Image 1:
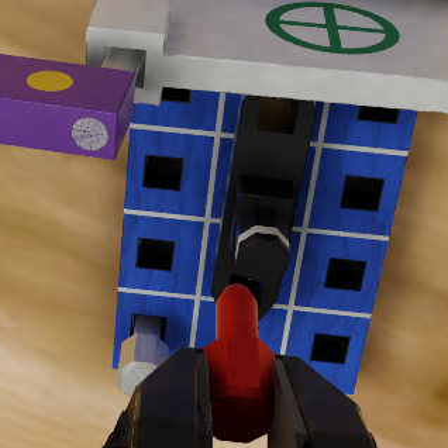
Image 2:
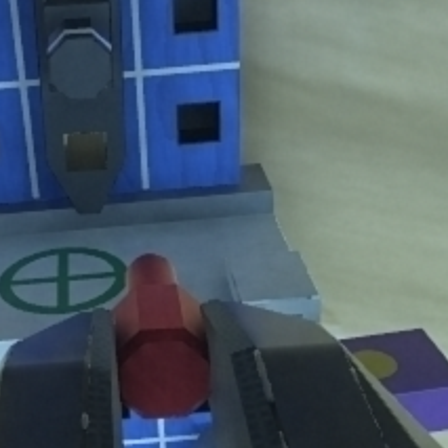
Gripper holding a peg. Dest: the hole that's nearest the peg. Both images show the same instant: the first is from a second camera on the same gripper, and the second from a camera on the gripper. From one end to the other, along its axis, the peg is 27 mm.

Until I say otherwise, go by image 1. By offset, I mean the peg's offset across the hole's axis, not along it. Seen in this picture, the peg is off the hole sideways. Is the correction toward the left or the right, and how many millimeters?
Toward the right, 8.4 mm
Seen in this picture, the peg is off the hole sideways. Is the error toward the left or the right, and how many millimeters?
Toward the left, 8.4 mm
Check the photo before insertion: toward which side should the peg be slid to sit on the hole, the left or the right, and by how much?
The right, 8.4 mm
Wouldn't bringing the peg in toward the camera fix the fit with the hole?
Yes
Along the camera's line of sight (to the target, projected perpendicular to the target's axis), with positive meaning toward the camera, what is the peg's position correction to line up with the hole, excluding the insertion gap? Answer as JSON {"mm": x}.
{"mm": 3.9}
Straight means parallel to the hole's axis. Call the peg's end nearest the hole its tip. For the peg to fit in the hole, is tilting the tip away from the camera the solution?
Yes
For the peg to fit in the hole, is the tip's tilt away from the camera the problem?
No
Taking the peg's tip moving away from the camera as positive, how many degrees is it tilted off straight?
-4°
